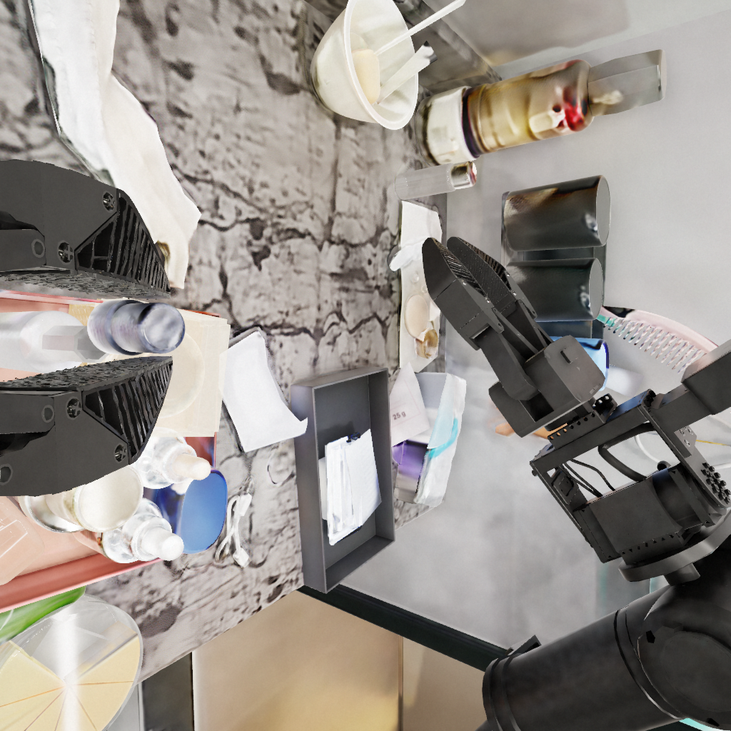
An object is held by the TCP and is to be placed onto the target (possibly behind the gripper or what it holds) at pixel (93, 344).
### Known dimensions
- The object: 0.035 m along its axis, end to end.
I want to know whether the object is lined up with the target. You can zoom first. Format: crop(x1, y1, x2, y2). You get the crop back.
crop(20, 240, 190, 410)
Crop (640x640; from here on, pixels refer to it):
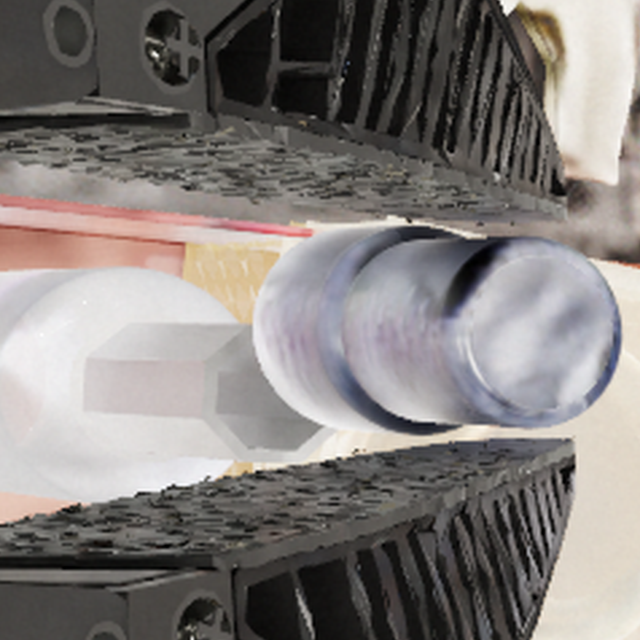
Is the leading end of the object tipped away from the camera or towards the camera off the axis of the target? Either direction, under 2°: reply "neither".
neither
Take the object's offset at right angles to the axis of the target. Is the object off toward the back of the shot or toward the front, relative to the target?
Toward the front
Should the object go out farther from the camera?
Yes
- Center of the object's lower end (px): (358, 329)
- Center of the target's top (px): (275, 394)
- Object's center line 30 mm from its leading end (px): (514, 332)
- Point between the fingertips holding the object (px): (527, 330)
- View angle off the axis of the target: 25°
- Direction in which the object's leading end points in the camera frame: [-0.79, -0.05, 0.61]
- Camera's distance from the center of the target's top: 24.2 cm
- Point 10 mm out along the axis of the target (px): (320, 396)
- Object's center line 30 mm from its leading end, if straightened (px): (520, 330)
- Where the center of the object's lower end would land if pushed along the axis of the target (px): (258, 329)
